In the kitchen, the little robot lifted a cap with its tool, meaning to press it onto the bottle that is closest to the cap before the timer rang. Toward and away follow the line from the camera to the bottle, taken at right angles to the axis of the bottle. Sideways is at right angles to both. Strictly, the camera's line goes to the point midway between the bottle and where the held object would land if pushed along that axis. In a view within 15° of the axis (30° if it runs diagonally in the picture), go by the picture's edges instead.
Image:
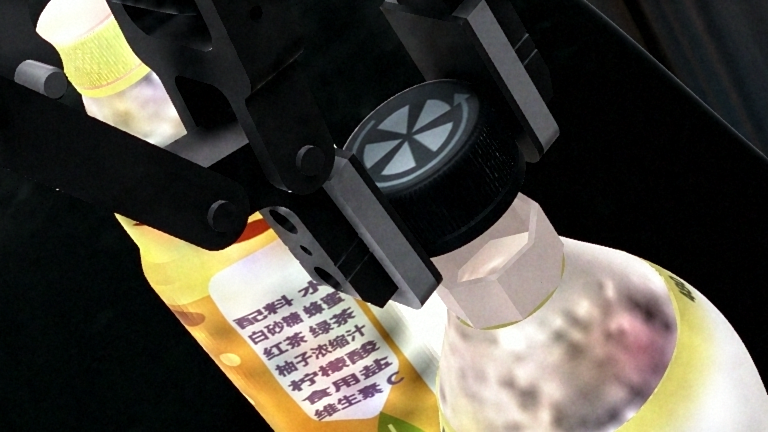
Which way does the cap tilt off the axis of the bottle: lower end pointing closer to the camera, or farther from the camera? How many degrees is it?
4.0° closer
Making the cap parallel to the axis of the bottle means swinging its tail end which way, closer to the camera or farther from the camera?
closer
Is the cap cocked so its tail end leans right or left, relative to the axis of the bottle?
left
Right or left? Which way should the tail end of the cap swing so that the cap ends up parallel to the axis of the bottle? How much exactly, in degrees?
1.6° right
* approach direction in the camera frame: [0.45, 0.64, 0.62]
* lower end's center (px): (450, 195)
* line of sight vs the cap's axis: 54.9°
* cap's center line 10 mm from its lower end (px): (424, 159)
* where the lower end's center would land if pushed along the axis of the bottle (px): (477, 237)
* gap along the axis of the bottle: 12.2 mm
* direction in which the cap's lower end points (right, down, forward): [0.49, 0.66, 0.56]
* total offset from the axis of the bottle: 0.1 mm
